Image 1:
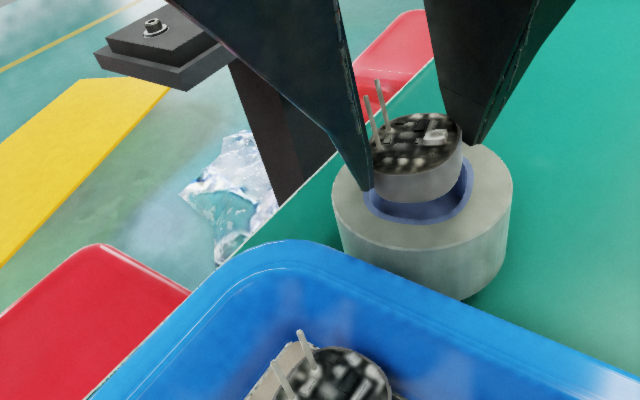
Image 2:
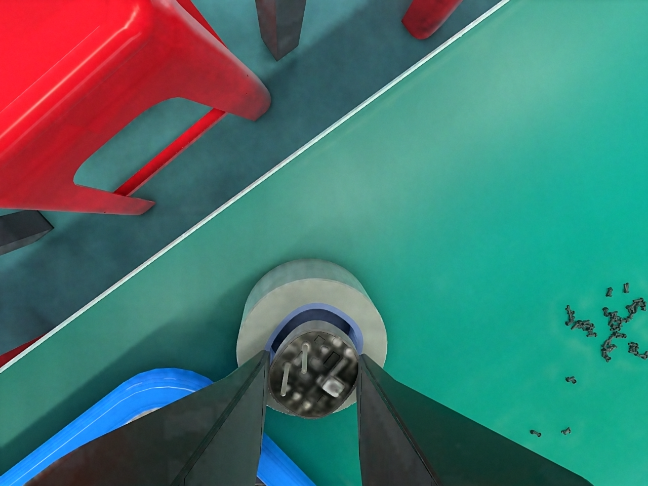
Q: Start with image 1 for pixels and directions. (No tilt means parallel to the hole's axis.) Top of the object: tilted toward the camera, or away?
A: Away

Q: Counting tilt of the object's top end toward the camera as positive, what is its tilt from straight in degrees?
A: -2.3°

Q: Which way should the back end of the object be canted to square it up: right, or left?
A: It should be canted right.

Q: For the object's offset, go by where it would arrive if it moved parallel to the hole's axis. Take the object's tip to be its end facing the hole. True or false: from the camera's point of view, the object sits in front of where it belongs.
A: True

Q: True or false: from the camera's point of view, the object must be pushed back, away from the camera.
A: True

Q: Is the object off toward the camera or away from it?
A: toward
